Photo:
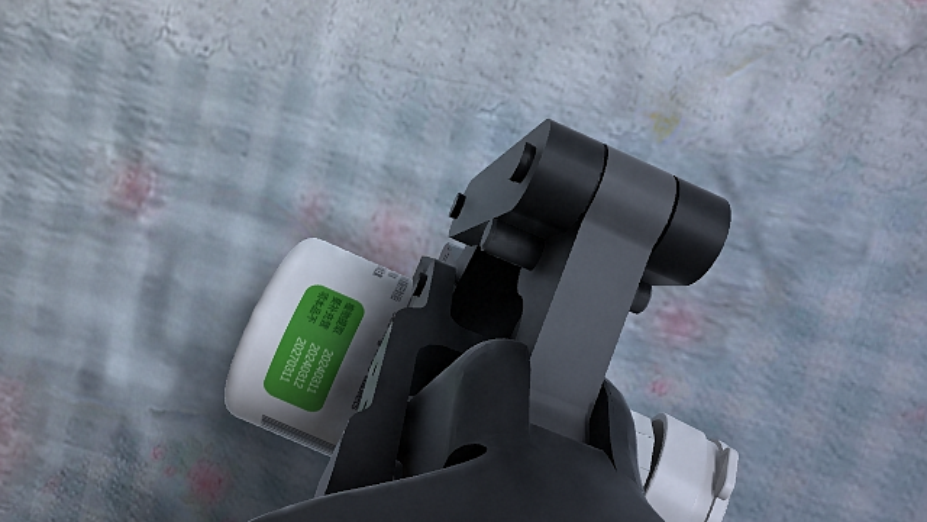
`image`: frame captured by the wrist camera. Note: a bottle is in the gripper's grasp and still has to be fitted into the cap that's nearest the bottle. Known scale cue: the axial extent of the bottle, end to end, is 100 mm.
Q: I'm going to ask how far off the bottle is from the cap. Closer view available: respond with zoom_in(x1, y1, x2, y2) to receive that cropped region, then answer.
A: zoom_in(220, 22, 720, 522)
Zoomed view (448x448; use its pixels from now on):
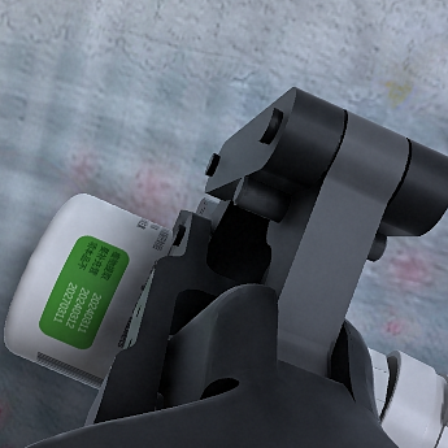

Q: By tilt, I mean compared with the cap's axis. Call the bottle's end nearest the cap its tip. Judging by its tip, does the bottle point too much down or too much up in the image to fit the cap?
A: up

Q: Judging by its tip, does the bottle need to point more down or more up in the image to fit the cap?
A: down

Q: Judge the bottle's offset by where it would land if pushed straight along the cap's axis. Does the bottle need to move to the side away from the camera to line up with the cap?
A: Yes

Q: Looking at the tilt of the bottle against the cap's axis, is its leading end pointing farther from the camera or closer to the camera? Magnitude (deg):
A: farther, 8°

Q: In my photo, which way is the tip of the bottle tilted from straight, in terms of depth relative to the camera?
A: Away from the camera
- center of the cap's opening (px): (369, 408)
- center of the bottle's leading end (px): (360, 404)
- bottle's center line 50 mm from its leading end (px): (203, 336)
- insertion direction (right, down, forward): [0.89, 0.45, -0.11]
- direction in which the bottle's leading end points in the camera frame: [0.91, 0.40, 0.04]
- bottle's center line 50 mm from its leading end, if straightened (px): (208, 324)
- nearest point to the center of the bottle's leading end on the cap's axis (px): (359, 402)
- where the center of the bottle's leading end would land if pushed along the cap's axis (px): (371, 409)
